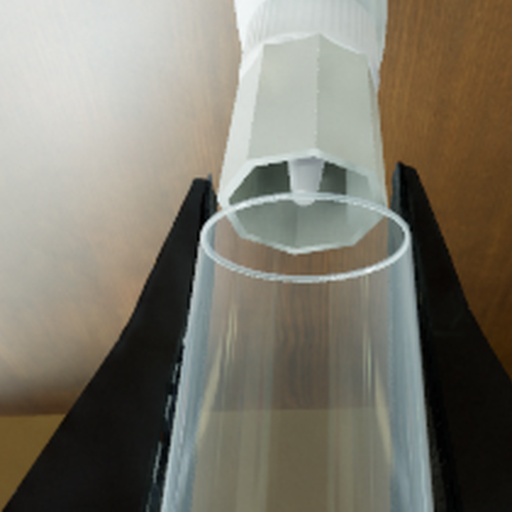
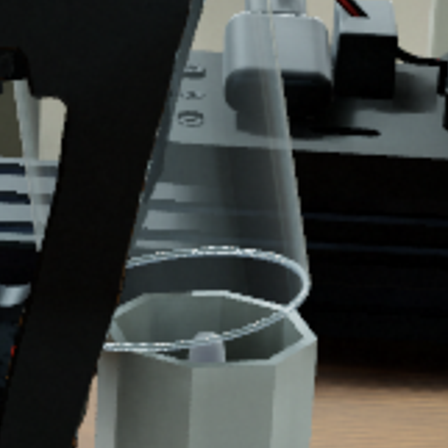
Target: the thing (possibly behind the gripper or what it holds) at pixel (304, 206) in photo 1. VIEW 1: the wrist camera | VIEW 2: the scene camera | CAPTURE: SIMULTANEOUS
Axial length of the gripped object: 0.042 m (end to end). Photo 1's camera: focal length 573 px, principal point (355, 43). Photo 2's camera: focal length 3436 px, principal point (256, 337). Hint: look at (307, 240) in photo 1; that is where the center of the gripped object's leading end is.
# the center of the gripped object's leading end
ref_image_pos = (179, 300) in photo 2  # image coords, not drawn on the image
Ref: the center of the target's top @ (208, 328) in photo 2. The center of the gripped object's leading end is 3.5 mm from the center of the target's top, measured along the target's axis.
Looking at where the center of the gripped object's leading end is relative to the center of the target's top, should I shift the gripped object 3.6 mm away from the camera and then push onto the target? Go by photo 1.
No. That move goes the wrong way. Tilt the gripped object's rear end 10.4° toward the camera, pivoting on its leading end. Shift the gripped object 3.6 mm toward the camera. Then push it straight on.
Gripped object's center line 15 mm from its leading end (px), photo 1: (303, 351)
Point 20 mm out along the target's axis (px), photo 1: (298, 342)
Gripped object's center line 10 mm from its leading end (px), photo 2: (167, 221)
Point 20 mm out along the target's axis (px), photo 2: (218, 168)
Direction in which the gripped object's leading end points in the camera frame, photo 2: [0.12, 0.92, 0.37]
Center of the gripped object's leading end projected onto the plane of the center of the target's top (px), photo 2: (177, 328)
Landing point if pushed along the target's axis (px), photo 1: (307, 220)
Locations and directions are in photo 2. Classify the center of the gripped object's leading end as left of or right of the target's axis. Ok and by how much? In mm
3.7 mm left
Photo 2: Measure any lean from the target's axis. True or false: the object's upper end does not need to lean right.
false
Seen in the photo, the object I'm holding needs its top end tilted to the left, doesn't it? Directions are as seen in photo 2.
No
